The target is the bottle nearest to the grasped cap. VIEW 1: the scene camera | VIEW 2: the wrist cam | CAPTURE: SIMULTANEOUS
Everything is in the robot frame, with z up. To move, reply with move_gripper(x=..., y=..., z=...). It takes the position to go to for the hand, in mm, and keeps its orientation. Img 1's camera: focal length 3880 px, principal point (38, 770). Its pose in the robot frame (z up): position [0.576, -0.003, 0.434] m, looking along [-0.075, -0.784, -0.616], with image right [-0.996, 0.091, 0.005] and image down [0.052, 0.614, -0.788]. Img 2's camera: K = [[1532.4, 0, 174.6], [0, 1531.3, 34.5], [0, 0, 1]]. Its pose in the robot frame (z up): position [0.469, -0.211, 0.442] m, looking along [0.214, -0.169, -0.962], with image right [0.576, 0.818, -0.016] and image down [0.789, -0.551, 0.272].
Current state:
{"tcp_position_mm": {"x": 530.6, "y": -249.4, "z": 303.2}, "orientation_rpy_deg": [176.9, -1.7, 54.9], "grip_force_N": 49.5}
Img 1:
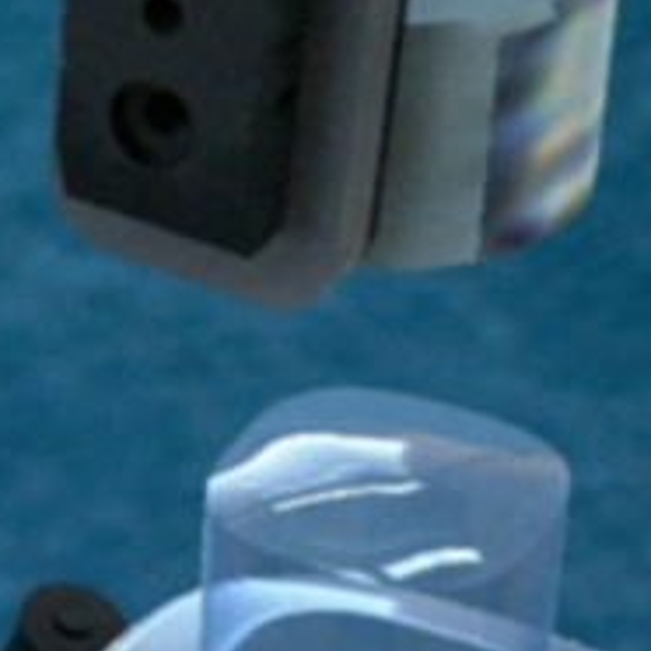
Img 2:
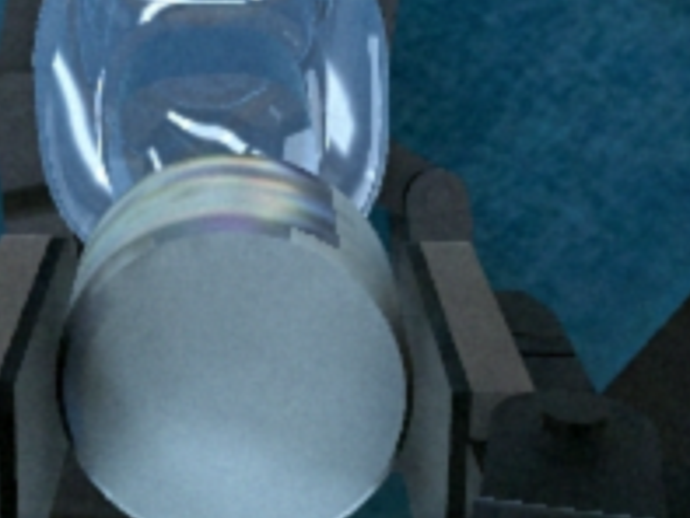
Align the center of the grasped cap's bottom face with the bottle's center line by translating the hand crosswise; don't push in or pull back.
move_gripper(x=526.5, y=-248.9, z=303.2)
